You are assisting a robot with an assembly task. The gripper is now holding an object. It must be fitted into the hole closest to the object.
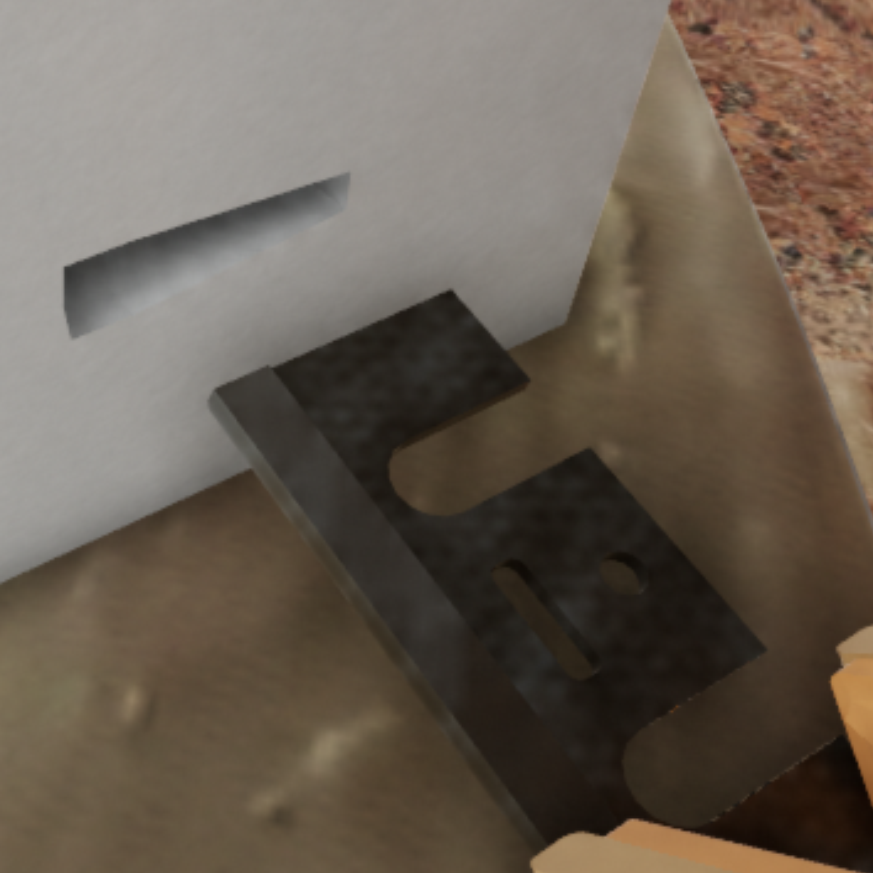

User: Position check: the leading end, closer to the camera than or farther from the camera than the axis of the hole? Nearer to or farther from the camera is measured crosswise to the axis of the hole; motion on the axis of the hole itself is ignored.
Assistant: farther
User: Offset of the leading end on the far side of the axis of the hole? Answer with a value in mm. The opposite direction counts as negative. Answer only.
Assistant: 4.0
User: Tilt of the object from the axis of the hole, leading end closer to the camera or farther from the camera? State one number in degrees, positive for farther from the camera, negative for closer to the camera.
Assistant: -11
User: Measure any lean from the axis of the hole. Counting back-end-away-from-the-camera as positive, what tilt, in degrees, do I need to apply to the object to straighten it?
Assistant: -11 degrees
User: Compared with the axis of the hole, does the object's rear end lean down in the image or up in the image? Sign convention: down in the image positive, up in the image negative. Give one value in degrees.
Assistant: 8
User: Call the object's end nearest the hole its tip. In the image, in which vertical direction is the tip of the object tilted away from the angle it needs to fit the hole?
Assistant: Up
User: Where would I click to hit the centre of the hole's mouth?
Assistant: (211, 248)
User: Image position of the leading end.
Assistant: (332, 345)
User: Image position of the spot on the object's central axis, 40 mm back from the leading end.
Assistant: (654, 748)
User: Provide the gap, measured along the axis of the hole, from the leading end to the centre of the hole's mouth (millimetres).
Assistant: 13.9 mm
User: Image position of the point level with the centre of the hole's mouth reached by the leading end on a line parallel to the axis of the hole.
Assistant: (239, 262)
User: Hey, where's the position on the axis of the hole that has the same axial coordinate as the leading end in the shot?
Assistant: (304, 333)
